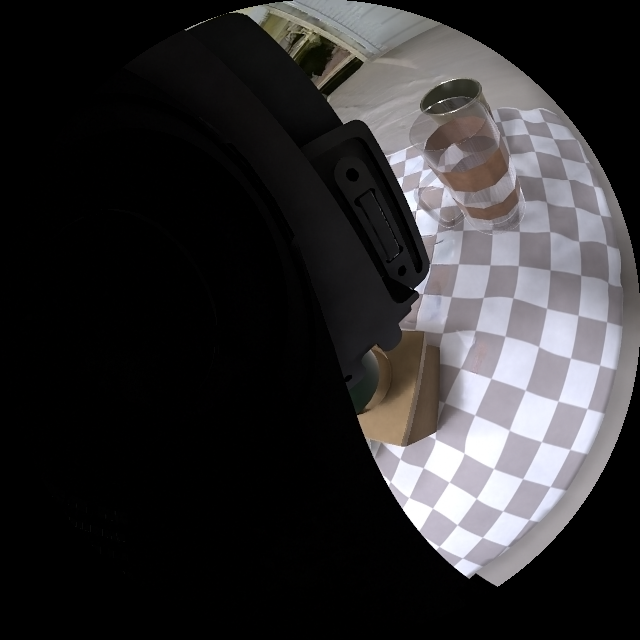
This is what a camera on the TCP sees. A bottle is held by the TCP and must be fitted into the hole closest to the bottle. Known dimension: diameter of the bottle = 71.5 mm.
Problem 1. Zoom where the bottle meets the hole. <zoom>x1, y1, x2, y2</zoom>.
<zoom>290, 300, 440, 450</zoom>
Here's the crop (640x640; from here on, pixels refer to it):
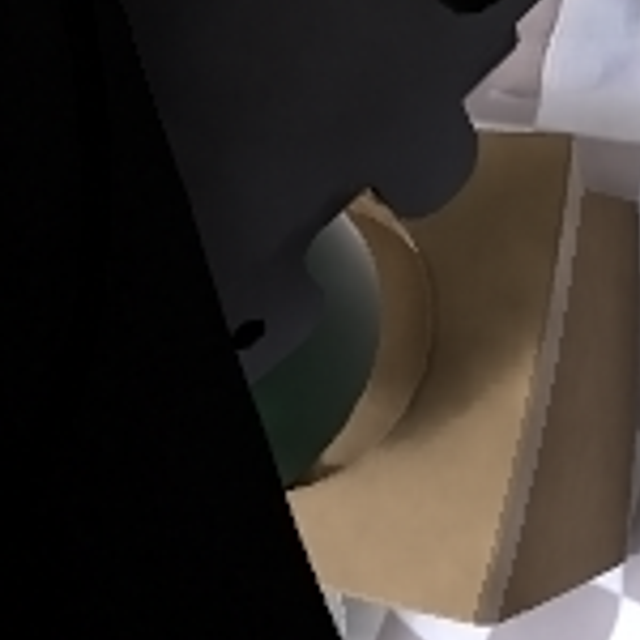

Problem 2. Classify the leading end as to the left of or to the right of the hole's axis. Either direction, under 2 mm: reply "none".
left

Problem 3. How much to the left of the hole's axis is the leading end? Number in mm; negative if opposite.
+4

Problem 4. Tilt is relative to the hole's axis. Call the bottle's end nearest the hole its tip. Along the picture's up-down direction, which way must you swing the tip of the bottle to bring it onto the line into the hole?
Upward

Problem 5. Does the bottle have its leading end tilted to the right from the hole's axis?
yes

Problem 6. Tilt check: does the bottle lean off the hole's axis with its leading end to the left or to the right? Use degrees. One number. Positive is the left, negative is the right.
-6.1

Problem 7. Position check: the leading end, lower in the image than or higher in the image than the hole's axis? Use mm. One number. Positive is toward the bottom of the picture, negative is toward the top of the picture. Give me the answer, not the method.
+11

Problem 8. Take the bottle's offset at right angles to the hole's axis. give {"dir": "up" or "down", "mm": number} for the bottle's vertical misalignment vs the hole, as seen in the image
{"dir": "down", "mm": 11}

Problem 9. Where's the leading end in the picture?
(204, 344)

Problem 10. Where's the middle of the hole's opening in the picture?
(267, 329)

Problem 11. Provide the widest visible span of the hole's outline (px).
334 px

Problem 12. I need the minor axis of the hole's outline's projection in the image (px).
292 px

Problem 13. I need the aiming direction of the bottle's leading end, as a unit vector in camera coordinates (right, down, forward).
[0.55, 0.60, 0.57]

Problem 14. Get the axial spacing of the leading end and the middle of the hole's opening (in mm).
26 mm

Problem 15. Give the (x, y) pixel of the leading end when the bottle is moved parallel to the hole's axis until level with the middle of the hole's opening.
(252, 379)
